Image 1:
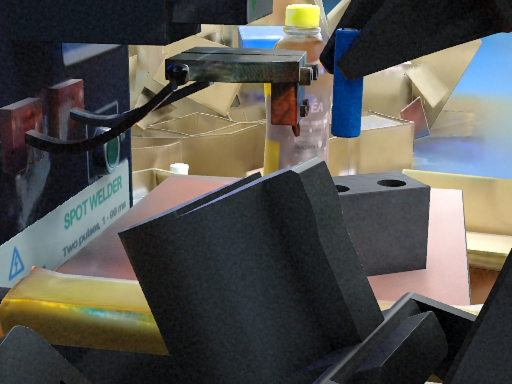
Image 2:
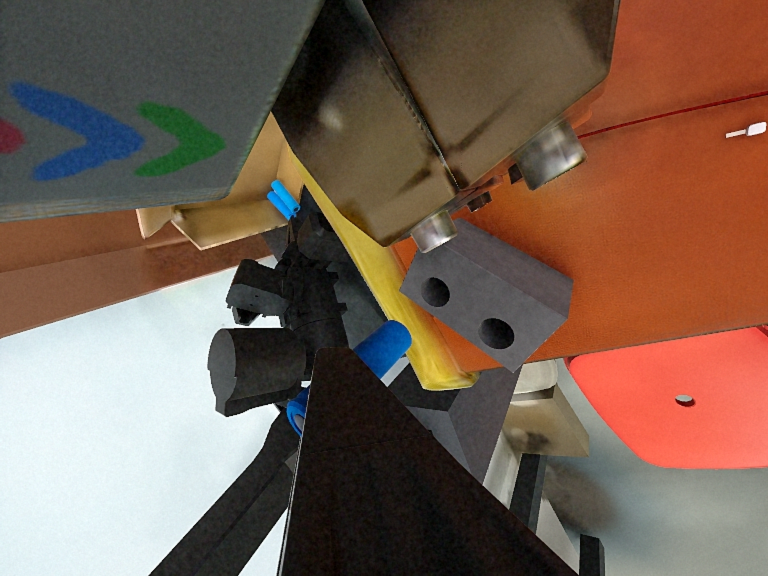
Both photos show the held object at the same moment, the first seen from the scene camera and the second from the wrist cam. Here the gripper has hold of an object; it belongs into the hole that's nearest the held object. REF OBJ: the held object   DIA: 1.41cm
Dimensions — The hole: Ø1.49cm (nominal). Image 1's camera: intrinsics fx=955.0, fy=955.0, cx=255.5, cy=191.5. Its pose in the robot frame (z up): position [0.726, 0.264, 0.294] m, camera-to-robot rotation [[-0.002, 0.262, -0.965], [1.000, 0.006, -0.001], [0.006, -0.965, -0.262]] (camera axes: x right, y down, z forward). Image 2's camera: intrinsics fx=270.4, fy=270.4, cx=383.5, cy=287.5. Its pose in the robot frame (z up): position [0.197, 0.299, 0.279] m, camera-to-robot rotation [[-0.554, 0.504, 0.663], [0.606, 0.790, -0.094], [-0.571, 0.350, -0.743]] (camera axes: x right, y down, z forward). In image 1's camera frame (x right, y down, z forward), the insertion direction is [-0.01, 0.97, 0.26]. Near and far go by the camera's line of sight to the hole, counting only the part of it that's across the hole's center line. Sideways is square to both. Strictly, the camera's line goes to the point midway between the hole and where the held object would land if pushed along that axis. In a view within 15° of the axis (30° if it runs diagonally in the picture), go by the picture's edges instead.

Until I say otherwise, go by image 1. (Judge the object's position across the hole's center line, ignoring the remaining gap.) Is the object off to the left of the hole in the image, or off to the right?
It's off to the right.

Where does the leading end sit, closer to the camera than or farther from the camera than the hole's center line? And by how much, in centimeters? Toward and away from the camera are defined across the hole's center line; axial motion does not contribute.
closer, 0.7 cm

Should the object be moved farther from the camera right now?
Yes
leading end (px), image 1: (345, 135)
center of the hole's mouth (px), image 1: (334, 188)
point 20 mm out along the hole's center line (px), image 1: (335, 149)
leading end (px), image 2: (397, 334)
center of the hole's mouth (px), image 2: (434, 292)
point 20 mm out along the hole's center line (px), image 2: (413, 309)
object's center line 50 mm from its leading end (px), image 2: (301, 425)
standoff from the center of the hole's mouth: 2.9 cm
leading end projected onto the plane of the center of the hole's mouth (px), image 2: (428, 306)
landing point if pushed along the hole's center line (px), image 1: (343, 192)
